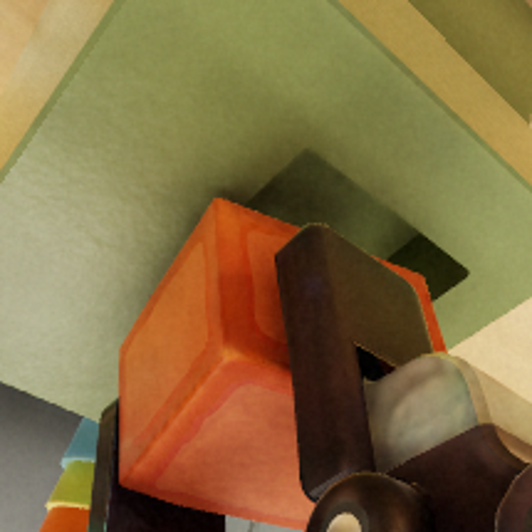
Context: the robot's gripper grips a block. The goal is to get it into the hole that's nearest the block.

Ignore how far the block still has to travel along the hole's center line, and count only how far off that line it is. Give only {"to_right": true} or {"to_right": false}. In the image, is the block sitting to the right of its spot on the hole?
{"to_right": false}
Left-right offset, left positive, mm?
7.6 mm
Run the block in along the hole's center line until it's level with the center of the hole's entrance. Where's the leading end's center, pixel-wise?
x=263, y=290
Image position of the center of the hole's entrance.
x=308, y=286
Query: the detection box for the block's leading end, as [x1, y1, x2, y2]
[118, 191, 425, 397]
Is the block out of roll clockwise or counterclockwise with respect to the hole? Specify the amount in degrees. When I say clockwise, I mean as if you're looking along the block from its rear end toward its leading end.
12° counterclockwise
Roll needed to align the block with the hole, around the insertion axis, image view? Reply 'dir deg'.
cw 12
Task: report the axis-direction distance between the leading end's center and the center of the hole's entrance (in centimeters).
0.54
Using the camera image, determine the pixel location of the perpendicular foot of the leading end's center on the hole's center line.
x=311, y=308
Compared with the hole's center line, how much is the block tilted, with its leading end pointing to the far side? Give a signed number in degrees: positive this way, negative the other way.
-3
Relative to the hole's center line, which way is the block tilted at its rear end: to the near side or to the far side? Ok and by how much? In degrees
3° to the far side
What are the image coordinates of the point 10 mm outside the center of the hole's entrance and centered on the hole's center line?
x=313, y=329
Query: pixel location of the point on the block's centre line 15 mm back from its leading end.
x=272, y=385
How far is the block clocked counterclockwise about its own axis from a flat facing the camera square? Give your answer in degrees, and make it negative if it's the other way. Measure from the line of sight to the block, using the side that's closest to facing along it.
-33
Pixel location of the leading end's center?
x=265, y=312
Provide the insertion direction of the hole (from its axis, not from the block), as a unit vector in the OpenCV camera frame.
[-0.02, -0.75, 0.66]
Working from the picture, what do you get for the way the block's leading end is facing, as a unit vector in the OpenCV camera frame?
[-0.05, -0.78, 0.62]
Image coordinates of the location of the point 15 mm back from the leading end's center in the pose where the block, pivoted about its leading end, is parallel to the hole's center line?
x=270, y=382
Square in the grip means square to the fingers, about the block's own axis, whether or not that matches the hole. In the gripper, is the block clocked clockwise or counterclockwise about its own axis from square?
Counterclockwise
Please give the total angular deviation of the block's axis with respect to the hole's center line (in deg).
3
